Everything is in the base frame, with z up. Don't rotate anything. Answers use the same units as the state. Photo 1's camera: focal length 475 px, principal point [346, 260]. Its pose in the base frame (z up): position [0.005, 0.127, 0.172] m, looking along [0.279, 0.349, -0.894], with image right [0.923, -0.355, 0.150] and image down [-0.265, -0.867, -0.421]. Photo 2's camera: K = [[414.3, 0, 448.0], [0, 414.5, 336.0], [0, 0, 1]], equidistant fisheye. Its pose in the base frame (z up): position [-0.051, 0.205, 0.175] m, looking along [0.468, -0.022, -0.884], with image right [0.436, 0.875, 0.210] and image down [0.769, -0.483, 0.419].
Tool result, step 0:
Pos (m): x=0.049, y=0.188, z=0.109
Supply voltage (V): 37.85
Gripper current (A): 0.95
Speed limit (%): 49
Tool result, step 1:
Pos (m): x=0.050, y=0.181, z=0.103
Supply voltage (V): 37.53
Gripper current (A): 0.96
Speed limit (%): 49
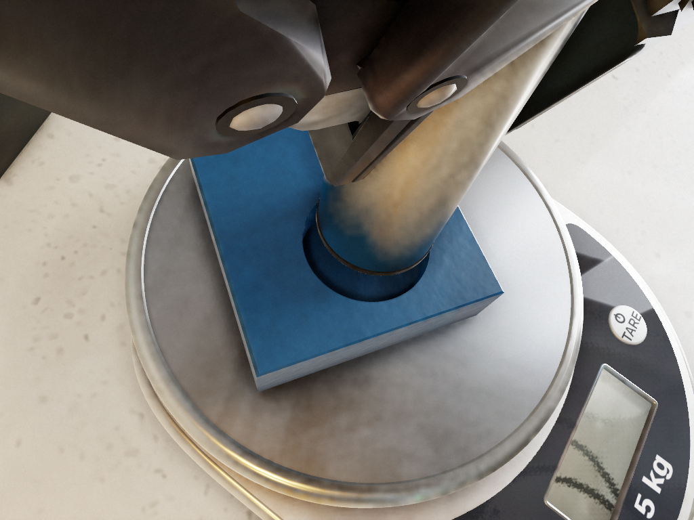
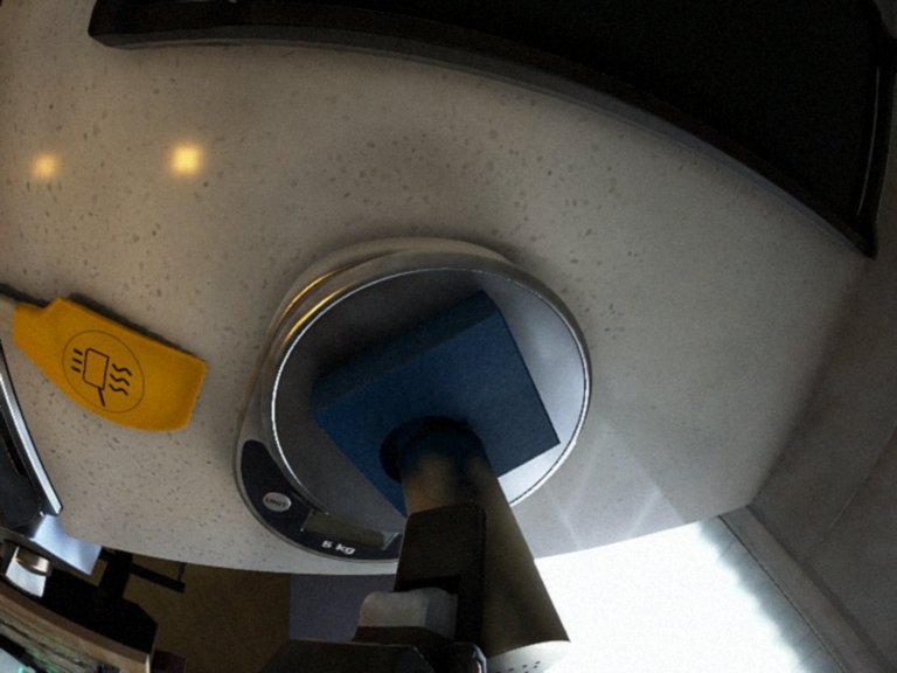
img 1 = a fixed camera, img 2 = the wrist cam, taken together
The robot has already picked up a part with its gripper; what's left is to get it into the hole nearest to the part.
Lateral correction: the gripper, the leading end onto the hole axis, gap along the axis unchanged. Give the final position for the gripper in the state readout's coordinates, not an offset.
x=0.046, y=0.177, z=0.103
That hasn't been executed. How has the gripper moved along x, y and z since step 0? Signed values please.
x=0.001, y=-0.007, z=-0.006
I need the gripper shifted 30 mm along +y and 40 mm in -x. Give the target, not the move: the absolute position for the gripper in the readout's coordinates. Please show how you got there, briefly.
Now at x=0.050, y=0.181, z=0.103
Move by x=-0.040, y=0.030, z=0.000
x: 0.050 - 0.040 = 0.010
y: 0.181 + 0.030 = 0.211
z: 0.103 + 0.000 = 0.103
Answer: x=0.010, y=0.211, z=0.103
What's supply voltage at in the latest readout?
37.53 V
